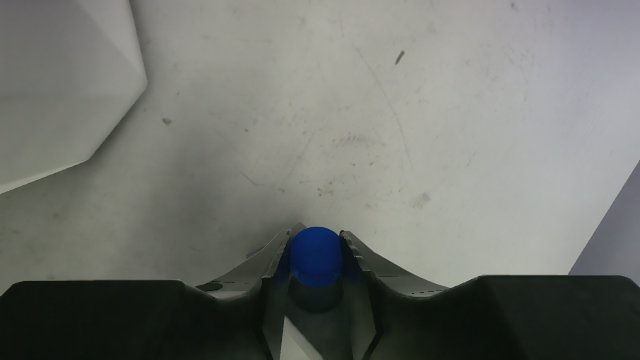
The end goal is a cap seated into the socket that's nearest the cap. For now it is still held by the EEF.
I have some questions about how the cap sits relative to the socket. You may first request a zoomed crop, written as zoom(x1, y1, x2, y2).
zoom(250, 210, 380, 340)
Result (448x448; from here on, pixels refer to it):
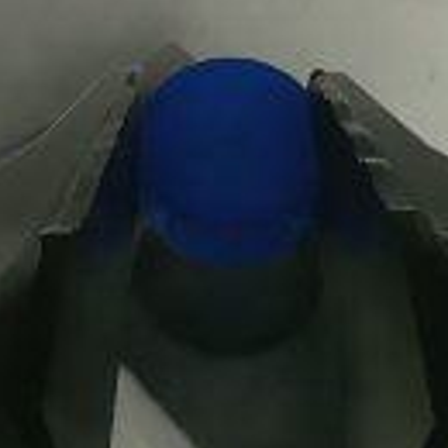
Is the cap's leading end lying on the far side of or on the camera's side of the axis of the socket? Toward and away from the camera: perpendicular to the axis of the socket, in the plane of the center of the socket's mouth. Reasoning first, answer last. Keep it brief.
Leading end at [229, 173], socket at [228, 251]
Gap along the axis ≈ 12.3 mm
Pushed straight in, it lands at [229, 213]
Its miss has a component of 37.7 px away from the camera
Scale that way ≈ 5.52 px/mm
Offset = 37.7 / 5.52 = 6.8 mm
=> far side
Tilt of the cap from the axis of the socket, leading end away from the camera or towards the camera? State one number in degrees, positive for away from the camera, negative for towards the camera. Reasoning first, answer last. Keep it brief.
If it were straight, the cap would be seen about 32° from end-on
It's seen about 31° from end-on
Its tail end leans 32 - 31 = 1° towards the camera, so its leading end points away from the camera
=> 1
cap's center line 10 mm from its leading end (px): [230, 139]
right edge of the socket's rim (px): [328, 253]
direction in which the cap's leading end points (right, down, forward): [-0.02, 0.75, 0.66]
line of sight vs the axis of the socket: 28 deg
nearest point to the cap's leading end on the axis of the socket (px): [229, 212]
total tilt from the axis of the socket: 1 deg
